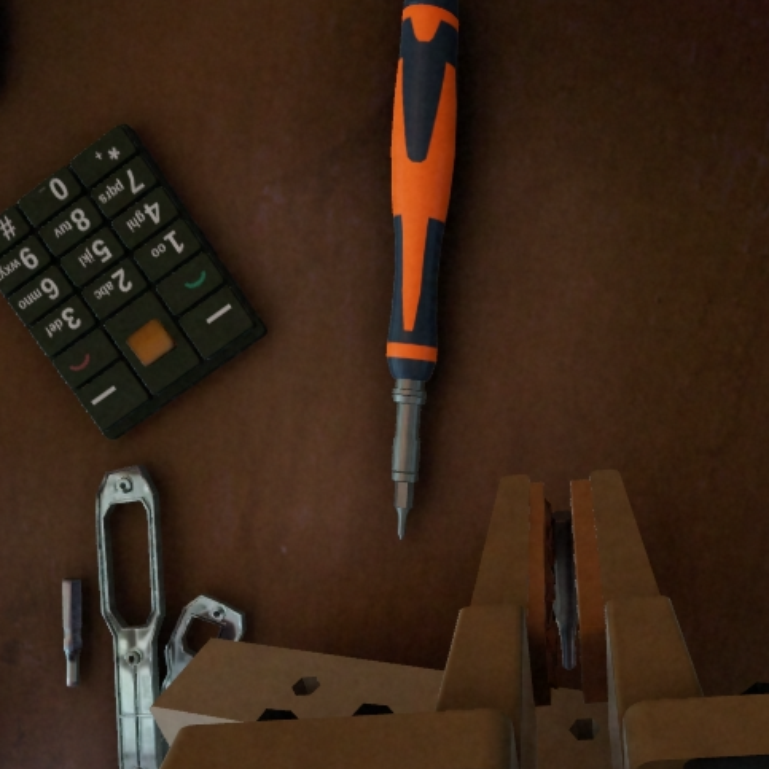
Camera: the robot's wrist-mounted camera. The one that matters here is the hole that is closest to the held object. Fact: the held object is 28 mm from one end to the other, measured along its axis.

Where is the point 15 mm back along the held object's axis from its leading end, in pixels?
(565, 589)
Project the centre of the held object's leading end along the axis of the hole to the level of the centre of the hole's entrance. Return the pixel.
(573, 727)
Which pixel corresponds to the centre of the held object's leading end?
(569, 666)
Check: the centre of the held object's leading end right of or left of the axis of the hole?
left
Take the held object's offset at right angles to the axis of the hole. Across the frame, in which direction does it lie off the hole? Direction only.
left
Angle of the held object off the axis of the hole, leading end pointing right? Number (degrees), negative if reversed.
-1
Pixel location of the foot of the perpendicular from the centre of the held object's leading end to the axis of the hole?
(581, 668)
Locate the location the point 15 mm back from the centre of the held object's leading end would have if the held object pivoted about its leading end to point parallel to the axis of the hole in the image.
(564, 597)
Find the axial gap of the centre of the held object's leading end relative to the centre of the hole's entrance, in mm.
15
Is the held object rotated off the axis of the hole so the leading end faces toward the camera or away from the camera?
toward
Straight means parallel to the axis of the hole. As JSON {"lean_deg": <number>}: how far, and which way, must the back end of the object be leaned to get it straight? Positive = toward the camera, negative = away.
{"lean_deg": 8}
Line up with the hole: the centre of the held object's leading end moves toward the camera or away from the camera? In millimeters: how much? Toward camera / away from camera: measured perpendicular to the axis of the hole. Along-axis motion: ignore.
1 mm toward
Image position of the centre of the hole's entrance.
(584, 729)
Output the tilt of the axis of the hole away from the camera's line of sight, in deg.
41
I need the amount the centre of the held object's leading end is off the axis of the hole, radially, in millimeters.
2
